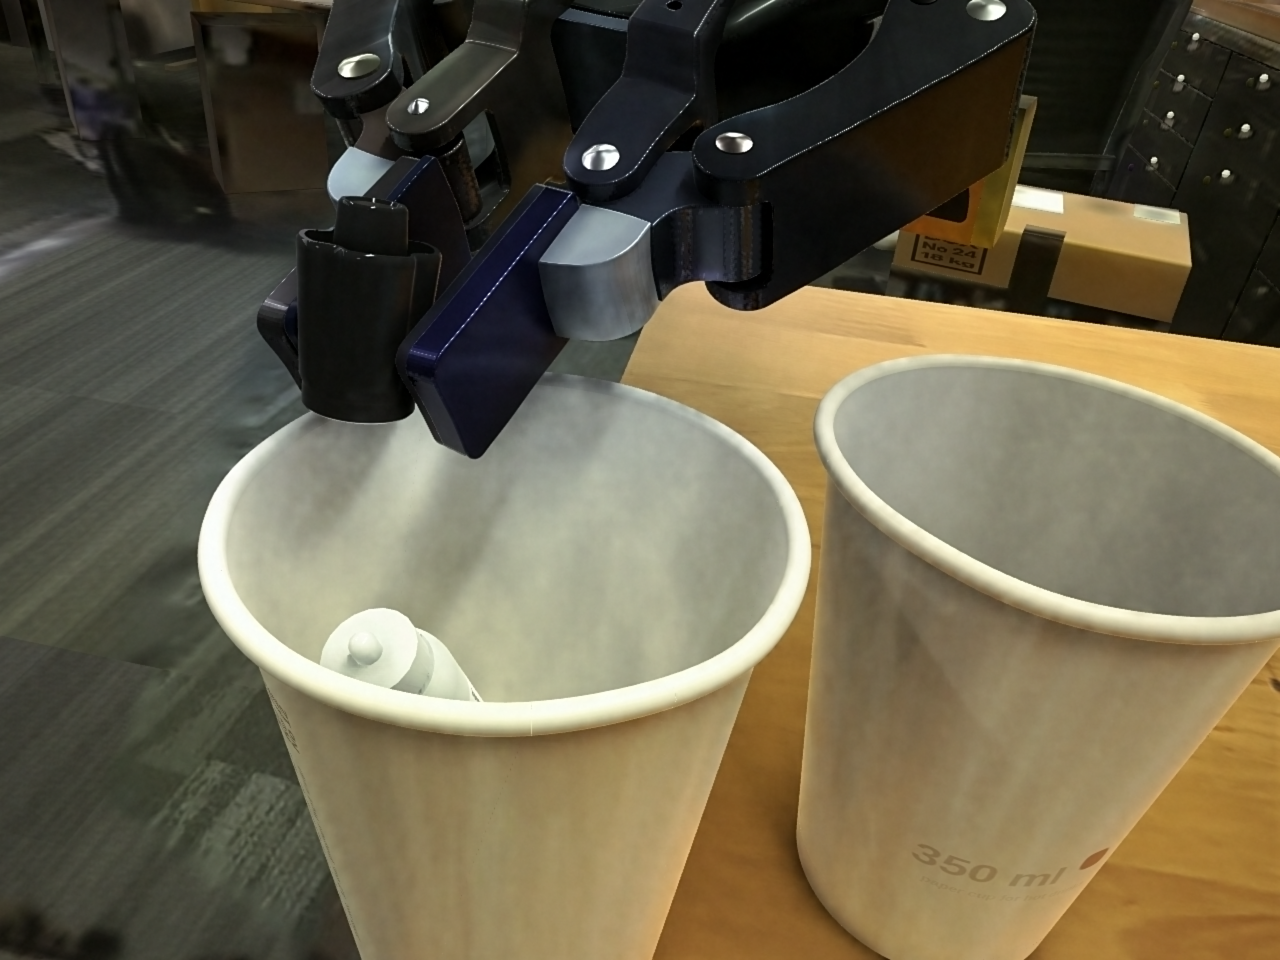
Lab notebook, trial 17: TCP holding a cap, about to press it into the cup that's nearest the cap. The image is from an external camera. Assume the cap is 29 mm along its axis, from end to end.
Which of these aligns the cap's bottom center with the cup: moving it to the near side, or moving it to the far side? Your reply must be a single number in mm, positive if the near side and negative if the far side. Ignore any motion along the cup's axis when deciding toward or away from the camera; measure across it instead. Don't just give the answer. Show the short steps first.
Bottom at (358, 405), cup at (519, 498)
Gap along the axis ≈ 13.3 mm
Pushed straight in, it lands at (365, 484)
Its miss has a component of 19.8 px to the far side
Scale that way ≈ 3.62 px/mm
Offset = 19.8 / 3.62 = 5.5 mm
Final answer: +5.5

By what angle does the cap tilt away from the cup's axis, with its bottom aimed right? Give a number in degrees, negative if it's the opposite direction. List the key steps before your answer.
Bottom at (358, 405)
20 mm back along its center line: (368, 266)
If it were straight, that would be at (347, 272)
The difference has a component of 20.4 px right
At about 7.75 px/mm, that's 20.4 / 7.75 = 2.6 mm
Its top leans asin(2.6 / 20) = 7° that way, so its bottom points left
Final answer: -7

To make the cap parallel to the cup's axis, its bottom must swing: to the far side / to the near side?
far side

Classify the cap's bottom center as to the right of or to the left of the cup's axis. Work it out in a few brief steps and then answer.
Bottom at (358, 405), cup at (519, 498)
Gap along the axis ≈ 13.3 mm
Pushed straight in, it lands at (365, 484)
Its miss has a component of 153.4 px left
Scale that way ≈ 6.77 px/mm
Offset = 153.4 / 6.77 = 22.7 mm
Final answer: left
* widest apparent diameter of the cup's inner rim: 570 px
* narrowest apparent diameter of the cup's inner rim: 324 px
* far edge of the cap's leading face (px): (361, 388)
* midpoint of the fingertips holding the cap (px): (366, 392)
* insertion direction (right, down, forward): [-0.08, 0.84, 0.53]
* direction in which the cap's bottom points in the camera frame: [-0.18, 0.91, 0.36]
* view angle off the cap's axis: 71°
